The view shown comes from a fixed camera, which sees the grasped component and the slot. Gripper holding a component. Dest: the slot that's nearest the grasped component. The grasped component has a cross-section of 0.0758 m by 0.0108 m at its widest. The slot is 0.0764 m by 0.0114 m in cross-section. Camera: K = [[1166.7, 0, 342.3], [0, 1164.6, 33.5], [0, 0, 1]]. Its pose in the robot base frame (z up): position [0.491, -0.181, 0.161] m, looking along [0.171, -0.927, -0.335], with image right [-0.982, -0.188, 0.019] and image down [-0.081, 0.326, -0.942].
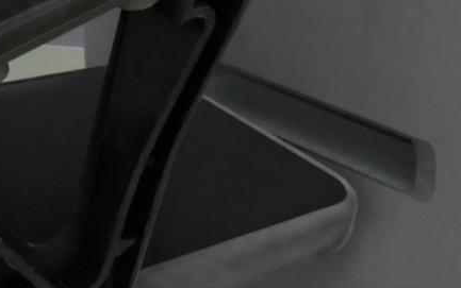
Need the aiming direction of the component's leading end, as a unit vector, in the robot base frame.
[-0.52, -0.85, -0.12]
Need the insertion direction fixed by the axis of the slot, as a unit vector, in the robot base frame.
[-0.54, -0.84, 0.00]
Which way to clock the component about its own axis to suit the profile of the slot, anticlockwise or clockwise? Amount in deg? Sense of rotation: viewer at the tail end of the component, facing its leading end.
anticlockwise, 7 degrees
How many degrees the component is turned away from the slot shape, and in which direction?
7° clockwise
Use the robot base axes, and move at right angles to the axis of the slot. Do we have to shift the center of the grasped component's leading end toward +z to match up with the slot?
yes
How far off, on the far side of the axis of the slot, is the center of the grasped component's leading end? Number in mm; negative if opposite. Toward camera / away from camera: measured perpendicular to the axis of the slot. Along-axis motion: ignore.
+11
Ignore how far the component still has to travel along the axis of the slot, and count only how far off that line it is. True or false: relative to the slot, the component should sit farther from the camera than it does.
False
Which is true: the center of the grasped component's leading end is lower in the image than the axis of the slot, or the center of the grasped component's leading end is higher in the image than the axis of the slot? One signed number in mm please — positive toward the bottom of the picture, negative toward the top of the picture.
+4
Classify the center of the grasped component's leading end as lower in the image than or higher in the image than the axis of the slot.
lower
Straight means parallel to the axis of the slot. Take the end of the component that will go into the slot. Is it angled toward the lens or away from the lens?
Away from the lens
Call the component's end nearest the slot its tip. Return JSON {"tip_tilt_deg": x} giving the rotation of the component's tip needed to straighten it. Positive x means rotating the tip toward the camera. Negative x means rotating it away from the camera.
{"tip_tilt_deg": 5}
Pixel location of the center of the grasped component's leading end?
[250, 140]
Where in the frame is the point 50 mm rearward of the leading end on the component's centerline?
[55, 190]
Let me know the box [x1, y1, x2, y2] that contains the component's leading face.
[155, 64, 361, 227]
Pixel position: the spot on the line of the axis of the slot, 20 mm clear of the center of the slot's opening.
[205, 139]
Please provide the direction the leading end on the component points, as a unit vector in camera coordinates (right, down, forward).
[0.67, -0.12, 0.74]
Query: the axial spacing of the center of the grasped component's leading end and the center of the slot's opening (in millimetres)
2 mm
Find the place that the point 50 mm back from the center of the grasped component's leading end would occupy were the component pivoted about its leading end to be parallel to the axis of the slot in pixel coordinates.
[52, 218]
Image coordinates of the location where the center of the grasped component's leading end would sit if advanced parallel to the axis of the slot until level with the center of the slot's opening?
[255, 138]
